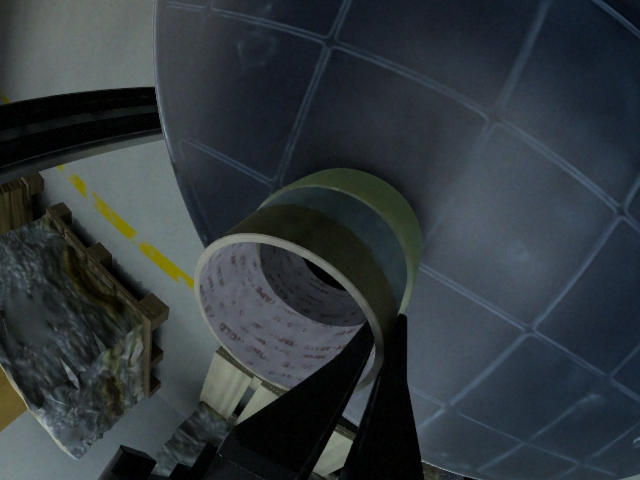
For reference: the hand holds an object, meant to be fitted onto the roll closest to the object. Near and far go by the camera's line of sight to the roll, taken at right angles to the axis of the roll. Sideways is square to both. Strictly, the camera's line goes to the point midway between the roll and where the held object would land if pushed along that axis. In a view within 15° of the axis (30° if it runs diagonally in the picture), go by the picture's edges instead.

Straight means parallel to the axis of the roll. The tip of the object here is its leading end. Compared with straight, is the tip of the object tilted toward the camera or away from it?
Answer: The tip is tilted 5° toward the camera.
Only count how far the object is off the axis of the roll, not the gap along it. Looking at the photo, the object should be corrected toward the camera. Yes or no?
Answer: No
